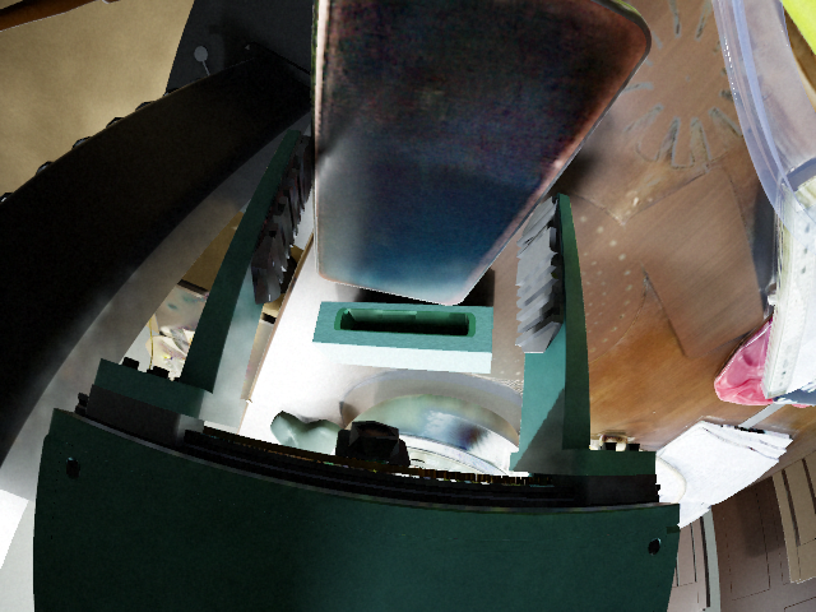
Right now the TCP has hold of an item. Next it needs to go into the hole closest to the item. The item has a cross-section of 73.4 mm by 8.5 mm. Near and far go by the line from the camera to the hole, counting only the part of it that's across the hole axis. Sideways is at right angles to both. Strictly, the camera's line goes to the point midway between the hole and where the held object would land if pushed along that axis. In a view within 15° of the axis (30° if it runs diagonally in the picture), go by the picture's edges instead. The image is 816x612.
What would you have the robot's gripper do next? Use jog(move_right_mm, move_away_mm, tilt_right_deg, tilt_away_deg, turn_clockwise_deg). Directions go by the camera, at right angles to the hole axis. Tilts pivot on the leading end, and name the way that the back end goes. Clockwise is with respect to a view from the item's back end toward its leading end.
jog(-0.3, 0.5, -17, 12, -1)

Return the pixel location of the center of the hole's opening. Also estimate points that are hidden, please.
[402, 321]

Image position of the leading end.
[388, 287]

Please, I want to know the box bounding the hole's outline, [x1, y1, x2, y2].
[339, 308, 469, 335]

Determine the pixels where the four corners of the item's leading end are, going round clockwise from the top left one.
[325, 267], [452, 293], [450, 307], [322, 281]

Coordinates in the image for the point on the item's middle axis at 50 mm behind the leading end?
[406, 234]

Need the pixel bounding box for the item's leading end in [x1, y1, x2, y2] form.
[322, 267, 452, 307]

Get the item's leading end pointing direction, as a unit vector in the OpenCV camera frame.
[-0.18, 0.37, 0.91]

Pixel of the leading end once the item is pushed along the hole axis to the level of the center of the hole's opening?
[403, 322]

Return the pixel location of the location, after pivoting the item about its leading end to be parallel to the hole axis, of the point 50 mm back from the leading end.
[362, 226]

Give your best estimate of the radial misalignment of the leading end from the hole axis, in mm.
1 mm
